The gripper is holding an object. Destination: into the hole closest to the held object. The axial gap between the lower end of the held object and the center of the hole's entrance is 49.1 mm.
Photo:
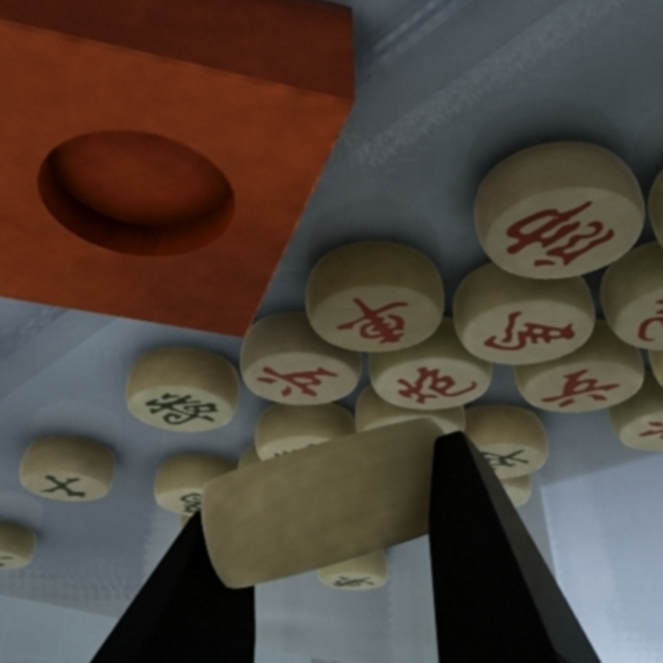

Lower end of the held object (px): (319, 451)
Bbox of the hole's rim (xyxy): [37, 129, 234, 256]
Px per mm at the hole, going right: 5.3
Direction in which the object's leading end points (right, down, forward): [-0.26, -0.89, 0.38]
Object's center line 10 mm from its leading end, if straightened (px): (319, 524)
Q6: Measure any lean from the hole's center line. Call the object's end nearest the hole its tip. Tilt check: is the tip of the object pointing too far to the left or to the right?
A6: left
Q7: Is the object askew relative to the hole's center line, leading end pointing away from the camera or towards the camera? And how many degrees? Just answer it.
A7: Towards, 16 degrees
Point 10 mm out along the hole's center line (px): (128, 241)
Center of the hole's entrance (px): (137, 199)
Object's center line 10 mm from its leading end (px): (339, 525)
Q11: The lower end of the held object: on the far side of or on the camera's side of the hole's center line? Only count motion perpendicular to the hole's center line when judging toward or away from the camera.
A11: Camera's side
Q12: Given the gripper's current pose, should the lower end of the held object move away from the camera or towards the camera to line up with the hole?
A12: Away
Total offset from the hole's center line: 35.2 mm
